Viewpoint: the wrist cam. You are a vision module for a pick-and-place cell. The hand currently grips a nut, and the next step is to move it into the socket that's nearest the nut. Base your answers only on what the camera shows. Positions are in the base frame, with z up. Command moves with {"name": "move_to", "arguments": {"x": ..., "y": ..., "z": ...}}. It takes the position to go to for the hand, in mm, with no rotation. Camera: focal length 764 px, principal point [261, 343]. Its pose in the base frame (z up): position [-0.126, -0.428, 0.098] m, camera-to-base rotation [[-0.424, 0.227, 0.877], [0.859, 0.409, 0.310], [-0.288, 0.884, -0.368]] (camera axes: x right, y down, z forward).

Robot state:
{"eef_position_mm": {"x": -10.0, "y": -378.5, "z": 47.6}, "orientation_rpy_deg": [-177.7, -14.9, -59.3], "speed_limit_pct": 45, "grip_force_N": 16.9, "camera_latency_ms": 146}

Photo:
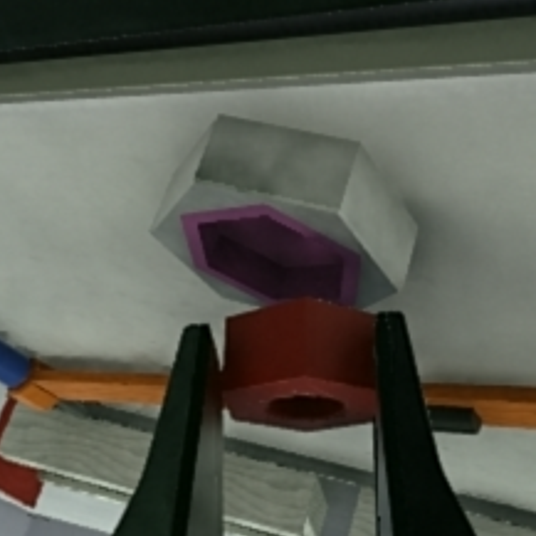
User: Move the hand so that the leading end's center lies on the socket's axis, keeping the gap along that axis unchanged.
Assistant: {"name": "move_to", "arguments": {"x": -0.9, "y": -386.3, "z": 47.6}}
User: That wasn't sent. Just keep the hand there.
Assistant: {"name": "move_to", "arguments": {"x": -10.0, "y": -378.5, "z": 47.6}}
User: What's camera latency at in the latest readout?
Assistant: 146 ms
